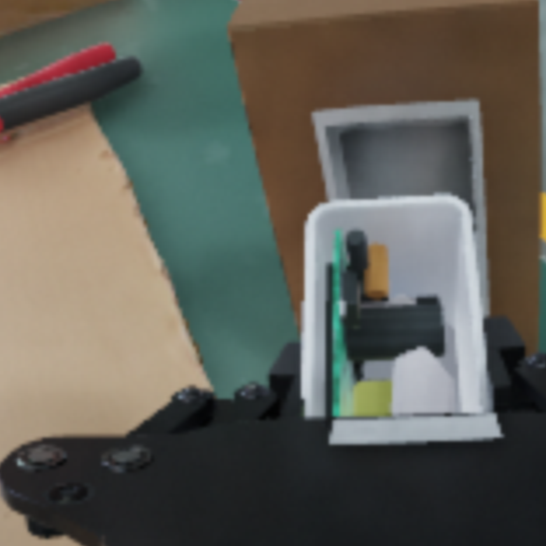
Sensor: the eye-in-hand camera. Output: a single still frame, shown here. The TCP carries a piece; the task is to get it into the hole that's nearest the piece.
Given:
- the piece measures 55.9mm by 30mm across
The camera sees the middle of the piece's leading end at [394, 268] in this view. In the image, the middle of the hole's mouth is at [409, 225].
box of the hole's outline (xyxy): [324, 114, 480, 315]
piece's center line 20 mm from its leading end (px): [398, 355]
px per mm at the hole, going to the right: 4.4
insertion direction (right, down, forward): [0.08, -0.49, 0.87]
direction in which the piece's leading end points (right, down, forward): [-0.01, -0.76, 0.65]
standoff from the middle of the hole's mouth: 15 mm
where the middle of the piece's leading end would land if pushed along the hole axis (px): [397, 224]
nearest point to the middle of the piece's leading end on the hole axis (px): [407, 270]
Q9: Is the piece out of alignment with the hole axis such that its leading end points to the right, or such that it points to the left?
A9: left
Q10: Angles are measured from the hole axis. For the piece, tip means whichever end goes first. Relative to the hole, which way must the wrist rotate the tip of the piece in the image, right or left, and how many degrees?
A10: Right, 5 degrees
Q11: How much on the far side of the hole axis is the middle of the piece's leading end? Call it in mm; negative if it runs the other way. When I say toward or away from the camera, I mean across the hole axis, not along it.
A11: 0
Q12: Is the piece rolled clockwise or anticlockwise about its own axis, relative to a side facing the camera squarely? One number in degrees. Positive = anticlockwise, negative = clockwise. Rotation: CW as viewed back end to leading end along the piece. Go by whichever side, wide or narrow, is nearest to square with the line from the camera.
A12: +2
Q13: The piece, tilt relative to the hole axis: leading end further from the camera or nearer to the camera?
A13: nearer
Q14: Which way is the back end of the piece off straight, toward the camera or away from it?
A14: Away from the camera, by 20°.
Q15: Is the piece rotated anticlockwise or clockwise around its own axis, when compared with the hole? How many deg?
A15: 3° clockwise
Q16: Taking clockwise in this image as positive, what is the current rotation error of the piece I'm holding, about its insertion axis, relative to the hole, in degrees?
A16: +3°
